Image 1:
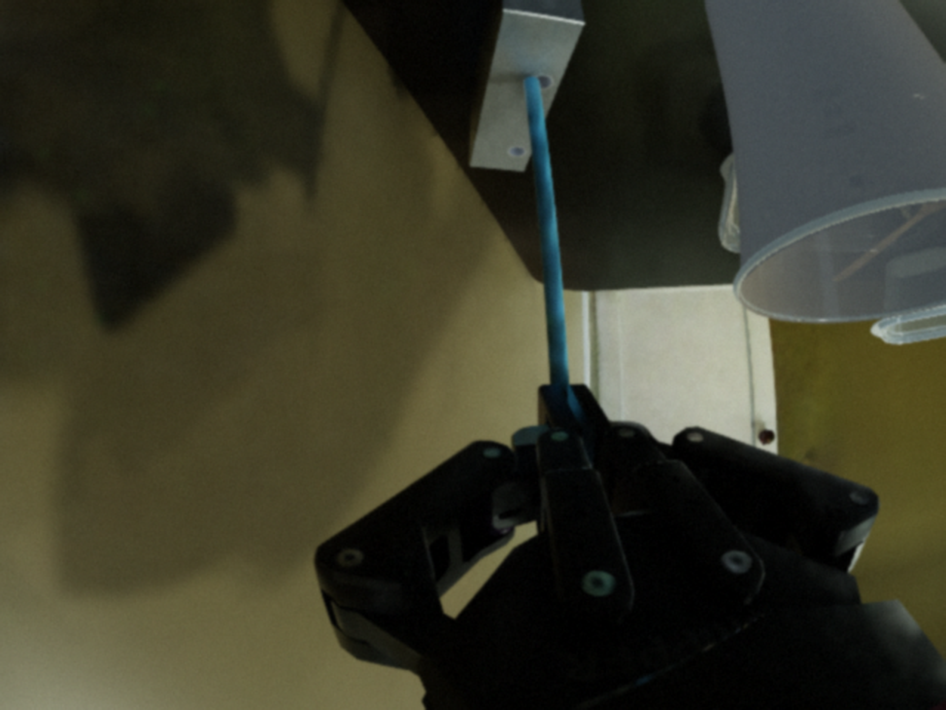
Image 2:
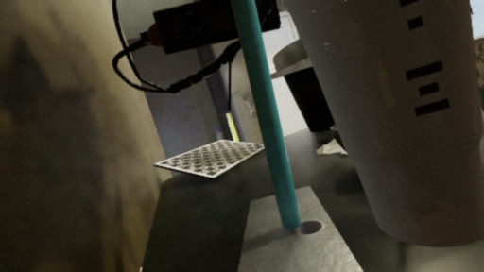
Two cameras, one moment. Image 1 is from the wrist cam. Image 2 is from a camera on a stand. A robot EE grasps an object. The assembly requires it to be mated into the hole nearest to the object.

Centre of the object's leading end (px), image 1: (531, 80)
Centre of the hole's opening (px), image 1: (542, 82)
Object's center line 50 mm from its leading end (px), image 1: (542, 177)
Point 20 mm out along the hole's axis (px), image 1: (544, 115)
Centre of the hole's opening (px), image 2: (309, 227)
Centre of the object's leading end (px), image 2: (291, 224)
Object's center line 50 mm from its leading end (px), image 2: (260, 82)
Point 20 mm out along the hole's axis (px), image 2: (292, 171)
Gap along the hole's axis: 1 mm
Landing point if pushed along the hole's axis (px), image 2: (292, 228)
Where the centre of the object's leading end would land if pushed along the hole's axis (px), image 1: (531, 78)

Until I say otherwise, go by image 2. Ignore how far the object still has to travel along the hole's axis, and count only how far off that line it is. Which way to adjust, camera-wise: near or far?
Near.

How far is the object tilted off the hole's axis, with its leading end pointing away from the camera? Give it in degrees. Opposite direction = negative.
4.1

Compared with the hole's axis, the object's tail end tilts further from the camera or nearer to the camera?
Nearer

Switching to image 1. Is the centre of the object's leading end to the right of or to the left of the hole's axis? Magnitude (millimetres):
Left, 5 mm

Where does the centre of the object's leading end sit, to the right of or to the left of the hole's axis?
Left
